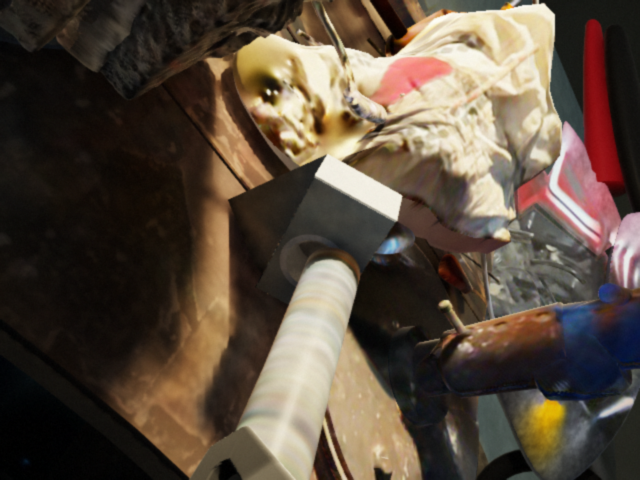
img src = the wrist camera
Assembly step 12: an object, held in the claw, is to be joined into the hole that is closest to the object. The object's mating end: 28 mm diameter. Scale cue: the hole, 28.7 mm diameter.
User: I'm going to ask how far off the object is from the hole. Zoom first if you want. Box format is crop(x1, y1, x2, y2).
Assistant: crop(200, 180, 460, 440)
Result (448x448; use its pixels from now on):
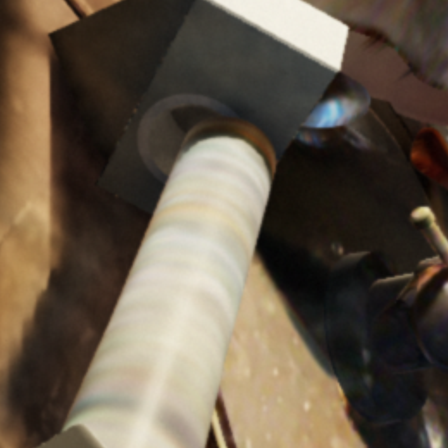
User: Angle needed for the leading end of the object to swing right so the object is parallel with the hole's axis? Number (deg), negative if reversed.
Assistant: 1.0
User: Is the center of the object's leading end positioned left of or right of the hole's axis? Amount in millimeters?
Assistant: 10.5 mm right
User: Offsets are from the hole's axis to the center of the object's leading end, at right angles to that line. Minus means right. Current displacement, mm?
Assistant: -10.5 mm
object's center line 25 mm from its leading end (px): (212,205)
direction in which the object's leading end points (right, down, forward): [0.20, -0.48, 0.86]
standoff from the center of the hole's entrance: 1.3 mm
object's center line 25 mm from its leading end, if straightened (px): (210,204)
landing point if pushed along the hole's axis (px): (229,154)
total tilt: 1.1°
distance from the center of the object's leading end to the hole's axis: 10.7 mm
